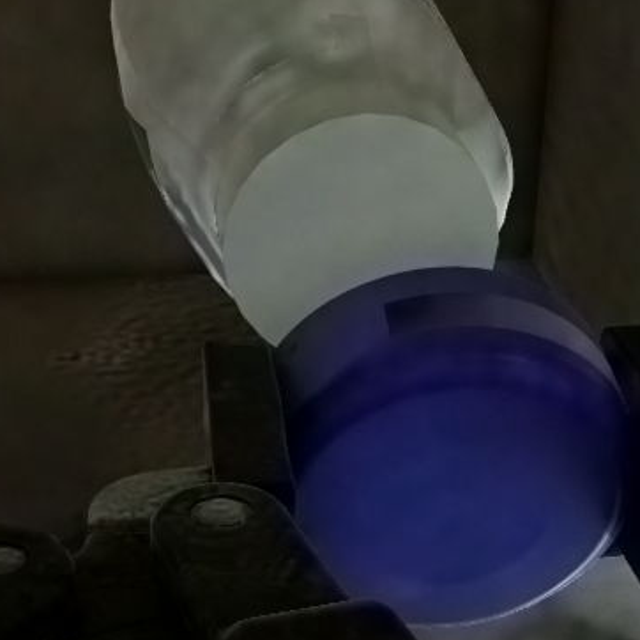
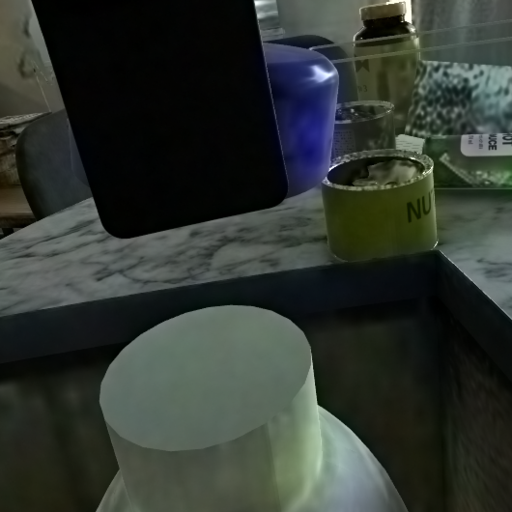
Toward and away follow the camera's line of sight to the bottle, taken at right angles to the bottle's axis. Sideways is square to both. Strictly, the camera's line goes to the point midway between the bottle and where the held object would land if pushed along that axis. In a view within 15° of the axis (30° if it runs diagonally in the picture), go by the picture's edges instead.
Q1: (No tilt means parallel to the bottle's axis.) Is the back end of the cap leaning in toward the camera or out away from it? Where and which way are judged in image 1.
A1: away
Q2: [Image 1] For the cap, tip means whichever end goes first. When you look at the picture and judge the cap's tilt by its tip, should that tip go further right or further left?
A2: The tip should go further left.
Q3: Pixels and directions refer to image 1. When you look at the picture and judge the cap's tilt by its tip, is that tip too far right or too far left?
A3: The tip is too far right.
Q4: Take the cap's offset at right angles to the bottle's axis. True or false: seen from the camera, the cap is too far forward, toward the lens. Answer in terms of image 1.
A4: False
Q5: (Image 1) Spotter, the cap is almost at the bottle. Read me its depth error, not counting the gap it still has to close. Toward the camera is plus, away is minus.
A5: -6.3 mm
